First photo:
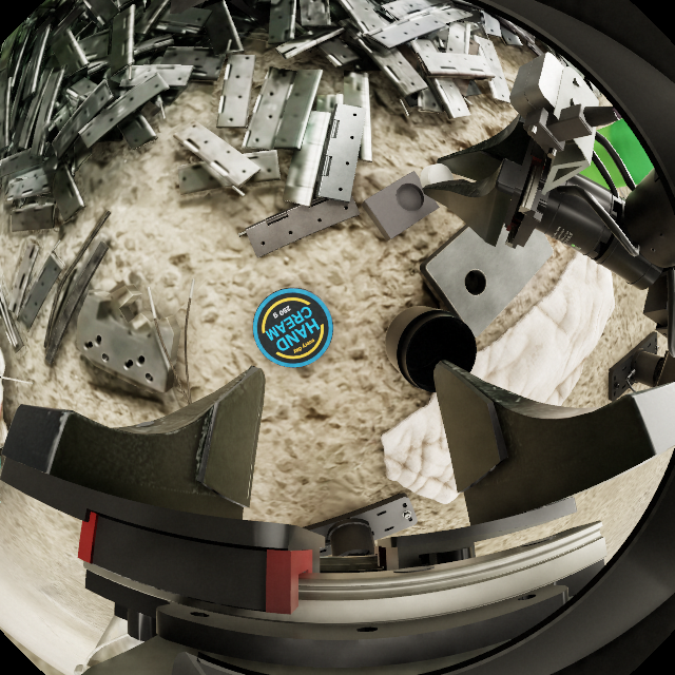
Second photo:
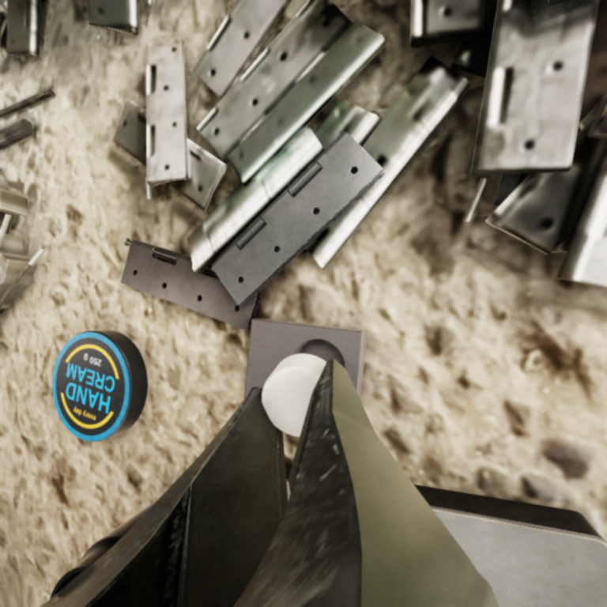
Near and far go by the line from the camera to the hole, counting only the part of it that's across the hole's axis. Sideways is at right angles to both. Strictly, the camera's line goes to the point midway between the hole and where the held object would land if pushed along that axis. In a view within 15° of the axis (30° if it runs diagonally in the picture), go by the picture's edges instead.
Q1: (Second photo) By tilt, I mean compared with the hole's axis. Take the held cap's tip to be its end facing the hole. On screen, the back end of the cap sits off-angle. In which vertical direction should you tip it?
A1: Up
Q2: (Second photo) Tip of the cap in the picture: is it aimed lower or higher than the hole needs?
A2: higher
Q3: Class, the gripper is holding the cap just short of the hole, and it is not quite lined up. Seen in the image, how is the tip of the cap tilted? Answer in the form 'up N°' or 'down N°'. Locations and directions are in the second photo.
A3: up 15°
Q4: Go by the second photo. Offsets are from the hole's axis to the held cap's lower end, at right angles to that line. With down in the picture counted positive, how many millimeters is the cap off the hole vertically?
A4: 5.0 mm
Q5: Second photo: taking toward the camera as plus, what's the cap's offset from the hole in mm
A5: +7.7 mm
